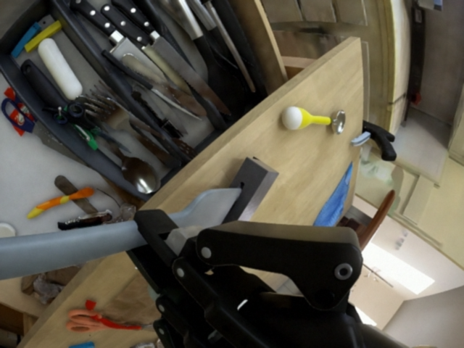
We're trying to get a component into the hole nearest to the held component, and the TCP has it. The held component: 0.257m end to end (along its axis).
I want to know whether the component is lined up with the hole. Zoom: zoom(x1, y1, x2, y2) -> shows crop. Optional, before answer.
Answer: zoom(30, 50, 290, 310)
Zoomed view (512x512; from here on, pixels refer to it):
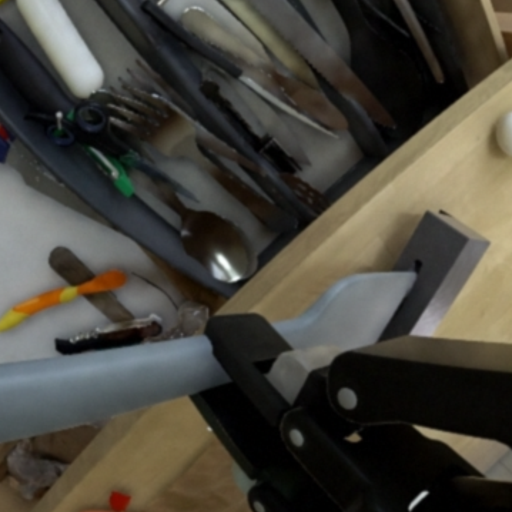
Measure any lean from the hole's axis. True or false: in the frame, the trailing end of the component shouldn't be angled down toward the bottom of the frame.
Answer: True
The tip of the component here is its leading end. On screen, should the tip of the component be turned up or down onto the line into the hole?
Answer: down
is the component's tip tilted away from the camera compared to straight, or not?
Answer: yes
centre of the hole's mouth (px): (392, 307)
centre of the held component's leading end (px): (392, 313)
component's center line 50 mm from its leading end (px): (339, 329)
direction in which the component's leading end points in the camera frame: [0.45, 0.02, 0.89]
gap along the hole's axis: 1.7 mm
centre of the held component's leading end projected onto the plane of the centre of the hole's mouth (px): (394, 313)
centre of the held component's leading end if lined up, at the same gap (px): (390, 307)
